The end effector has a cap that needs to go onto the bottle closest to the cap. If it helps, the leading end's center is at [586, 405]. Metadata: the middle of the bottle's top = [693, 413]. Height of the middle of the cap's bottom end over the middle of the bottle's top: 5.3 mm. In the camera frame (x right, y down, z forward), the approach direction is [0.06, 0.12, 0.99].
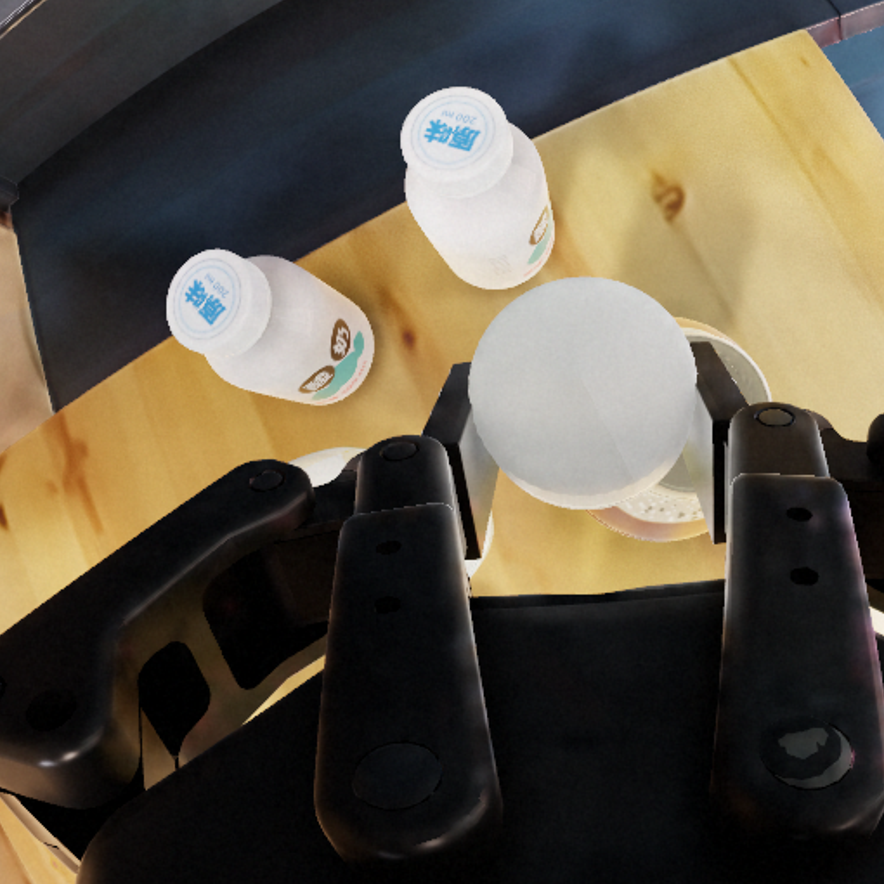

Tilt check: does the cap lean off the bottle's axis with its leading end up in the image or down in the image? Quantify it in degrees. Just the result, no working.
Down, 11 degrees
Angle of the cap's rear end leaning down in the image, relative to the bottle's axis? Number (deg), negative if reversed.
-11
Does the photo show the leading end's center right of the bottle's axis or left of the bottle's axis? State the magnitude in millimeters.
Left, 21 mm
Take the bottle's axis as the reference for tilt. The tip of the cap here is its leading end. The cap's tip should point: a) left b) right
a
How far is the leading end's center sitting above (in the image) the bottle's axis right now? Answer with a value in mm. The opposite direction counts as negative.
1
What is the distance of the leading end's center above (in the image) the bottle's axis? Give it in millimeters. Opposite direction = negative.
1
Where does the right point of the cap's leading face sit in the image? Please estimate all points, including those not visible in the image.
[691, 403]
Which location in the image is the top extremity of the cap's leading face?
[587, 309]
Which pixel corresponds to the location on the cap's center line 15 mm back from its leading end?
[581, 380]
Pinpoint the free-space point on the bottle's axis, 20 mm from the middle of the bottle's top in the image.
[710, 405]
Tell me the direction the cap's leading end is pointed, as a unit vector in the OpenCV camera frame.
[0.10, 0.31, 0.94]
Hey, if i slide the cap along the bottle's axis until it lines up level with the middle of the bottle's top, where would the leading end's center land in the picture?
[587, 407]
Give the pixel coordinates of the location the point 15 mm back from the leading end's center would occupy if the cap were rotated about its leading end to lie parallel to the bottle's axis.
[585, 397]
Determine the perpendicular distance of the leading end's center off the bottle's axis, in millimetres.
21 mm
